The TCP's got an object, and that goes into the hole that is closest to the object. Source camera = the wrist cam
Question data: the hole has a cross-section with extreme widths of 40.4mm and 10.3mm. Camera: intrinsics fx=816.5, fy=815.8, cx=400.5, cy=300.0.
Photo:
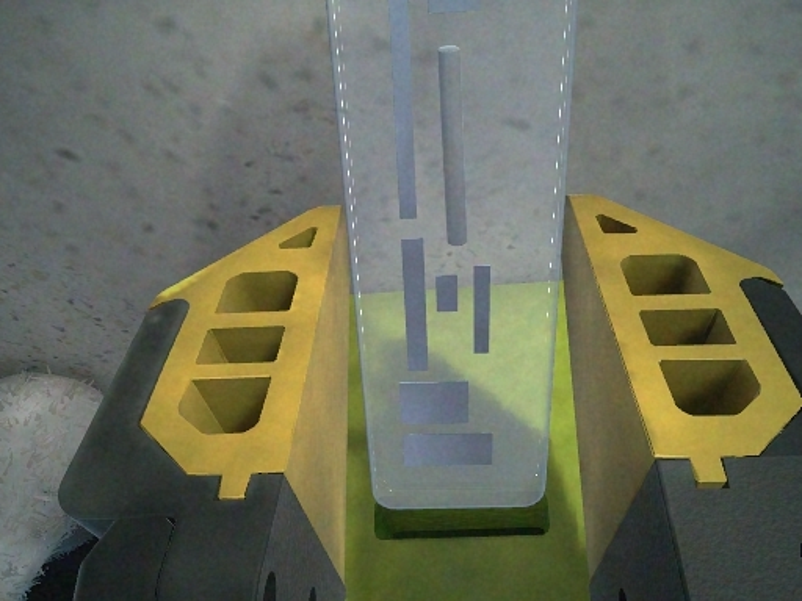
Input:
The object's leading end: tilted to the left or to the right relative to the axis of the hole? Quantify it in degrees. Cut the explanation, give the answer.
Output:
Left, 8°
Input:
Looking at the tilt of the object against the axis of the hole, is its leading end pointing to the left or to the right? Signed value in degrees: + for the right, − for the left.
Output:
-8
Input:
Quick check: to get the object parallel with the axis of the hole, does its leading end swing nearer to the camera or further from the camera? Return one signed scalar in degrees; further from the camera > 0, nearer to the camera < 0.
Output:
24
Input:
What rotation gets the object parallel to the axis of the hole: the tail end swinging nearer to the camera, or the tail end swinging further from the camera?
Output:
Nearer
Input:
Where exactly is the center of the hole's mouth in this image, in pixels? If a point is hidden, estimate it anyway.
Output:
(460, 515)
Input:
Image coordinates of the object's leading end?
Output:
(458, 499)
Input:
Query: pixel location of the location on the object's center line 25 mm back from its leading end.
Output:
(456, 412)
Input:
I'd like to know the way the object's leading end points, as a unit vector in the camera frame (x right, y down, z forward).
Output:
[0.05, 0.84, 0.54]
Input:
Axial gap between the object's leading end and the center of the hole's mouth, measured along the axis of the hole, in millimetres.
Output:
12.2 mm
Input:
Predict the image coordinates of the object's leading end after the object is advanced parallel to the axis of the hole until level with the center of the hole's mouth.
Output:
(462, 516)
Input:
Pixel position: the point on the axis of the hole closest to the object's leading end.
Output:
(456, 497)
